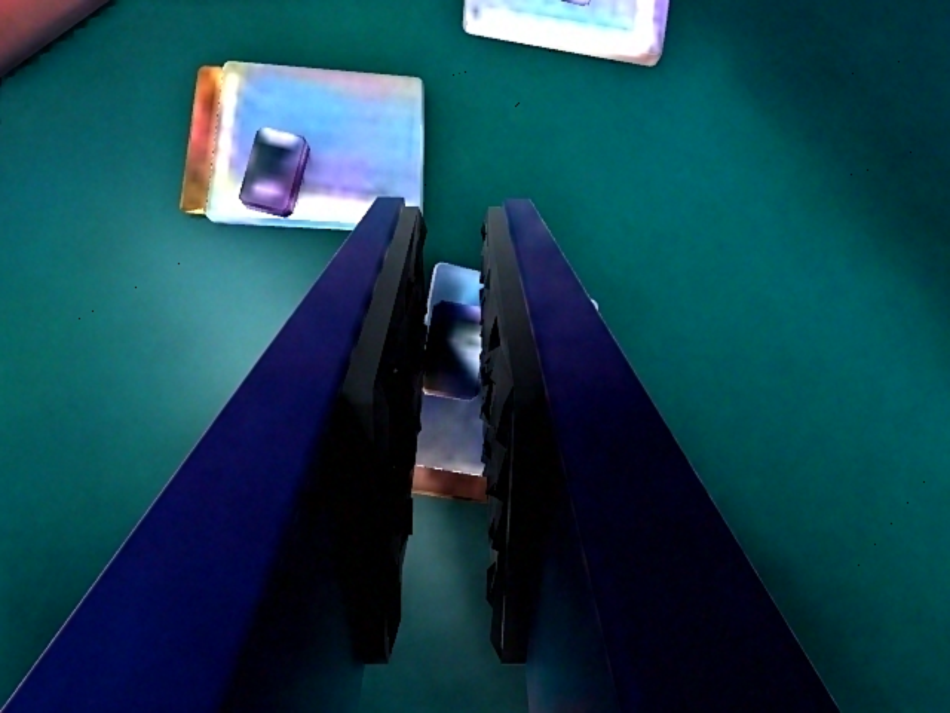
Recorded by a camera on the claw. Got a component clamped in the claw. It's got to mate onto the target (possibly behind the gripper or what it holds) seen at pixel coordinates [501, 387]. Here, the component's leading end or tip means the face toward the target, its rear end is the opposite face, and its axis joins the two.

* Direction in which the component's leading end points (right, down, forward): [-0.02, 0.14, 0.99]
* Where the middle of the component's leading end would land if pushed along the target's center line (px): (452, 361)
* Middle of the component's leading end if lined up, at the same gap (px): (511, 381)
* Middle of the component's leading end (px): (455, 352)
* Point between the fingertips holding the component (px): (453, 295)

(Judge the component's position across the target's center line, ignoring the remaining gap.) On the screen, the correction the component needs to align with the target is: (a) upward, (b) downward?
(b) downward
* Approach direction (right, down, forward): [-0.07, 0.11, 0.99]
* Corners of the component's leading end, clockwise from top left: (435, 302), (492, 312), (476, 402), (418, 392)

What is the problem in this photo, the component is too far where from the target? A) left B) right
A

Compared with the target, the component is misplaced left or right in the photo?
Left
